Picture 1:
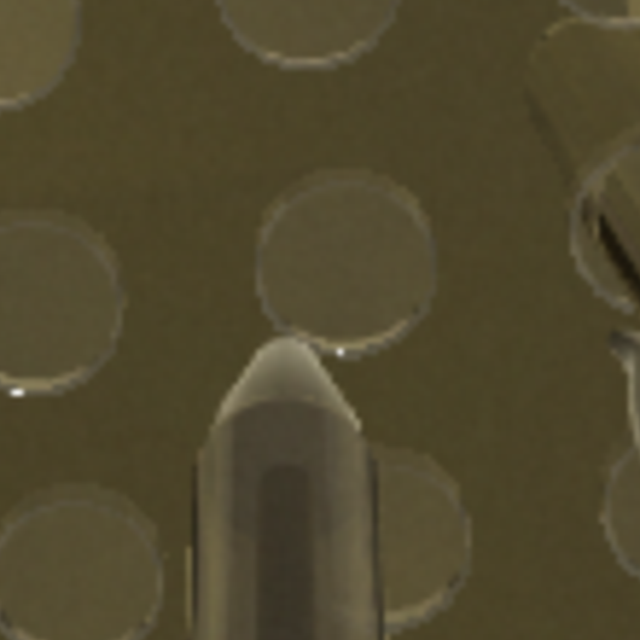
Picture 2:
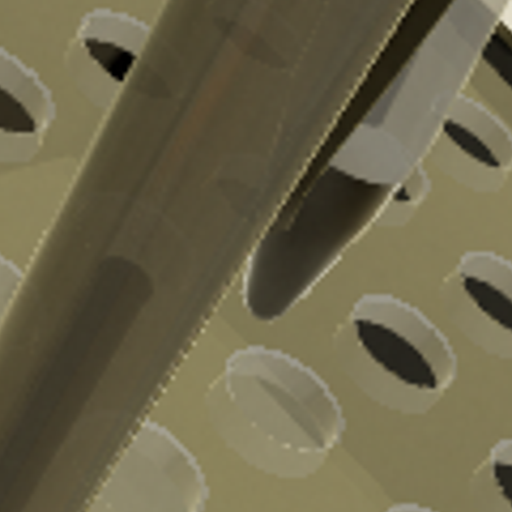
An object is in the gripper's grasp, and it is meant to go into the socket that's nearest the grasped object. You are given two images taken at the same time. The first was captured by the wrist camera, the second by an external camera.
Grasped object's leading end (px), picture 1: (285, 359)
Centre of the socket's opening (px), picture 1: (345, 269)
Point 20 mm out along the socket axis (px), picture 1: (353, 371)
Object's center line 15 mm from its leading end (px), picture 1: (286, 471)
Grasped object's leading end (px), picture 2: (260, 310)
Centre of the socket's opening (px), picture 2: (139, 468)
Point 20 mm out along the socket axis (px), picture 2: (256, 283)
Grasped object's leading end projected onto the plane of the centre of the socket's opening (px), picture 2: (169, 452)
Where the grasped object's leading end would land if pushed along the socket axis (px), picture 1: (283, 279)
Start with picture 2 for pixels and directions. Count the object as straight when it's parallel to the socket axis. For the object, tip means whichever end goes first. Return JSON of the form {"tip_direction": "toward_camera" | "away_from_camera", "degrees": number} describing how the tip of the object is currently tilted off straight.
{"tip_direction": "toward_camera", "degrees": 3}
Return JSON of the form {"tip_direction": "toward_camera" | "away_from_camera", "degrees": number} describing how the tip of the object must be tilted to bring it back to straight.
{"tip_direction": "away_from_camera", "degrees": 3}
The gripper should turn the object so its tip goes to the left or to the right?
So the tip goes to the left.
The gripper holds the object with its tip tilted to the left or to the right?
The tip is tilted to the right.
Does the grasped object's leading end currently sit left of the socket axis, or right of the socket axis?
Right
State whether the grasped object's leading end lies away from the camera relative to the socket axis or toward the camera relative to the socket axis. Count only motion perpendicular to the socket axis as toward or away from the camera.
Away
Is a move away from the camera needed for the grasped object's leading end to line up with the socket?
No
